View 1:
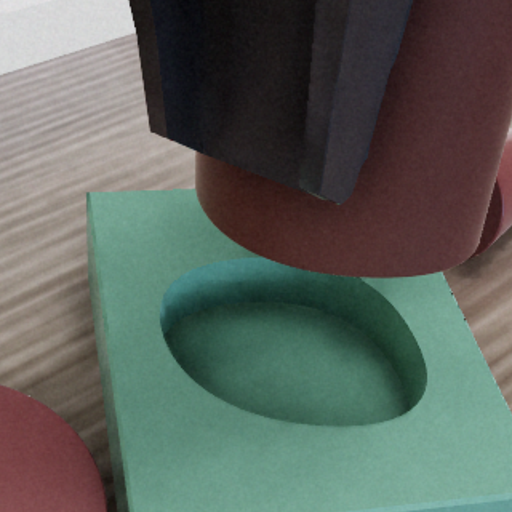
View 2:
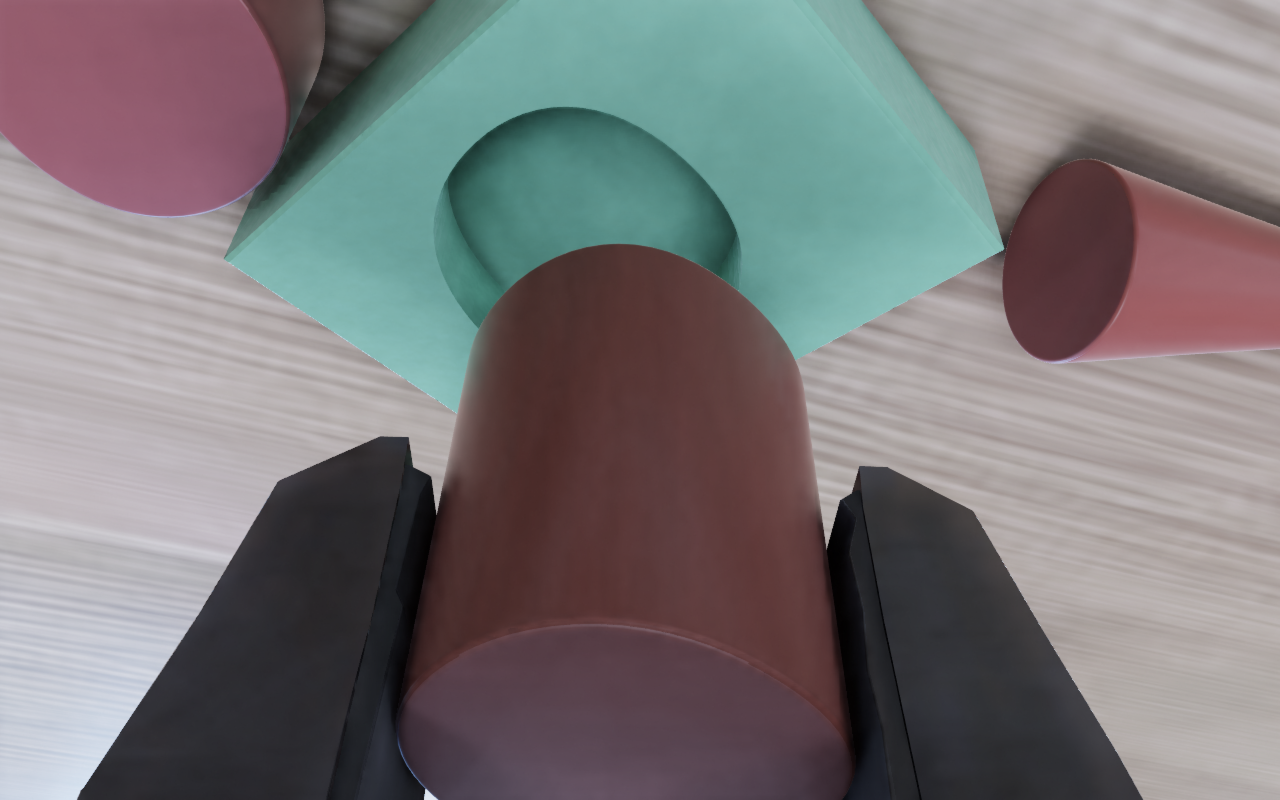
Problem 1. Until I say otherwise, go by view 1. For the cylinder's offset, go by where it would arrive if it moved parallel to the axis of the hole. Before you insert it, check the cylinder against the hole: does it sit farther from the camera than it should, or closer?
Farther
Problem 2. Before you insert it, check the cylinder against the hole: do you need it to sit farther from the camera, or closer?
Closer
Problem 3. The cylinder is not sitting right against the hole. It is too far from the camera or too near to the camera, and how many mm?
Too far from the camera, by 6.0 mm.
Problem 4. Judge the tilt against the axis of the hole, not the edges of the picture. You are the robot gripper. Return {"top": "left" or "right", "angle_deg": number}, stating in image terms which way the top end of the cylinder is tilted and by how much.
{"top": "left", "angle_deg": 3}
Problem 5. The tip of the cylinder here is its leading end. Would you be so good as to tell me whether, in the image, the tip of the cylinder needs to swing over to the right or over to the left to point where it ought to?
It needs to swing 3° over to the left.
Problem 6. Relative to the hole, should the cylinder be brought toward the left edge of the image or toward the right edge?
It should be brought toward the left edge.
